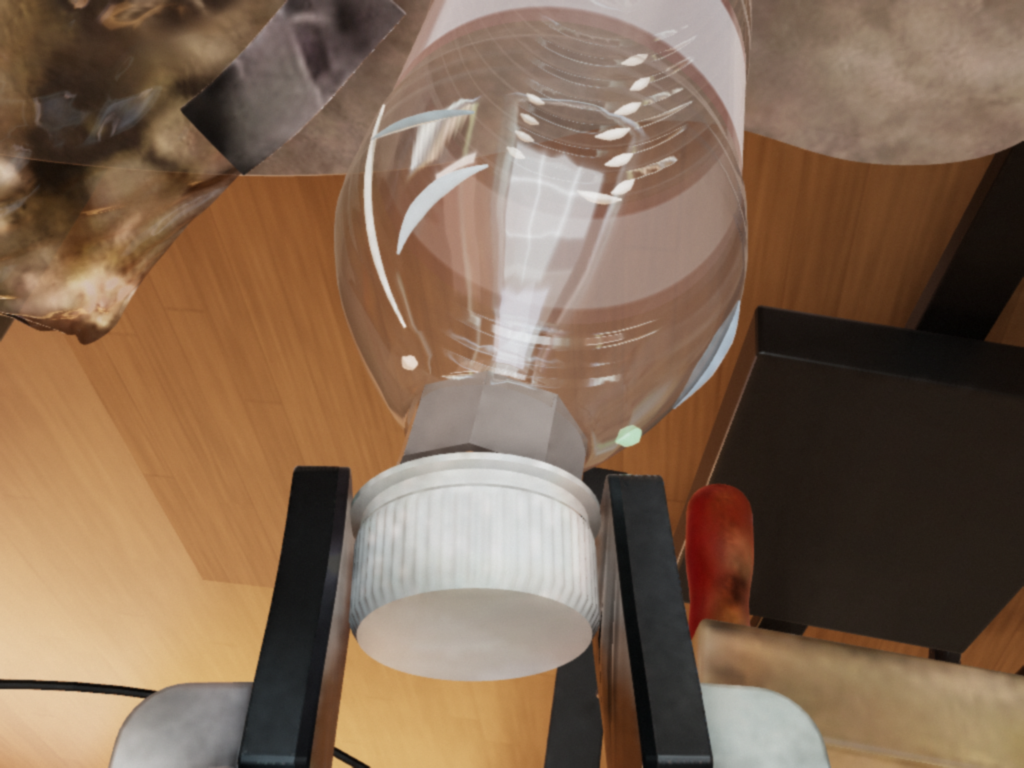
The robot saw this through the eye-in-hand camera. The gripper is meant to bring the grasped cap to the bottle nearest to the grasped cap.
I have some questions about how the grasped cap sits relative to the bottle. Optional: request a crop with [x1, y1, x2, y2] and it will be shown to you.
[230, 280, 670, 720]
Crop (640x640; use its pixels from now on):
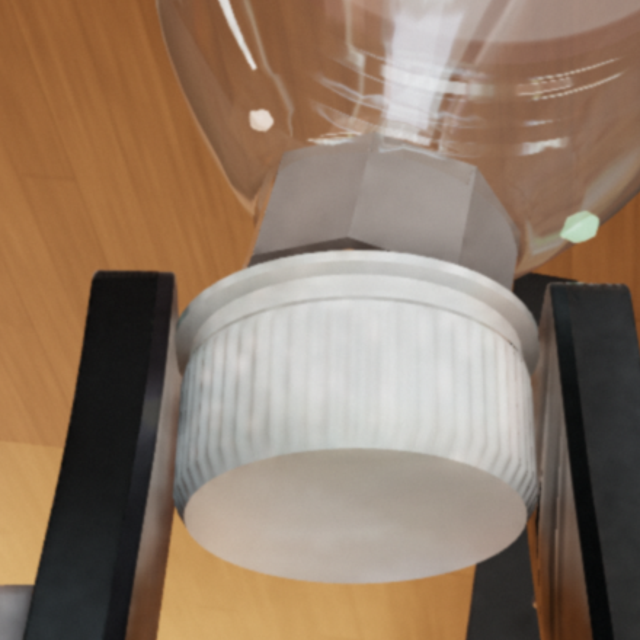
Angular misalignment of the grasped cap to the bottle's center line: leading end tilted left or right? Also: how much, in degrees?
left, 11°
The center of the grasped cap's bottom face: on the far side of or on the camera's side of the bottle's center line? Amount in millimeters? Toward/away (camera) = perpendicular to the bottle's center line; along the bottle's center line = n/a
camera's side, 2.9 mm
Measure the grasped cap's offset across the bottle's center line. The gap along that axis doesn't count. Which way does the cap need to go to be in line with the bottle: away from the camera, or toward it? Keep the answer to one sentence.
It needs to go away from the camera.
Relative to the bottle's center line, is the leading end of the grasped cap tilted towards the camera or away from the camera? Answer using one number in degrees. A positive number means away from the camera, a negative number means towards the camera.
-3
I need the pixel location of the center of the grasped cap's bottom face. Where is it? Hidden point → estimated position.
[357, 345]
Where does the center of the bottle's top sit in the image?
[364, 325]
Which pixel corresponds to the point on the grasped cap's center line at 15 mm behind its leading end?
[356, 514]
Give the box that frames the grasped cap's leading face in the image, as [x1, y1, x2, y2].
[173, 247, 539, 425]
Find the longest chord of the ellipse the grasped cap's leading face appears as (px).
365 px
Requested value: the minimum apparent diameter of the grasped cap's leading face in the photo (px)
179 px
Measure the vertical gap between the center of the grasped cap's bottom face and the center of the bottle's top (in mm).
4.1 mm
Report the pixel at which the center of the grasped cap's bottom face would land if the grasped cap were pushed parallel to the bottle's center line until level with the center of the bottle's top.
[366, 306]
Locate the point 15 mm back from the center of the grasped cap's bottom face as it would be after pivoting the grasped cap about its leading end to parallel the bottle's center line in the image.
[319, 504]
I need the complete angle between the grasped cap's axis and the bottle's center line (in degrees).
12°
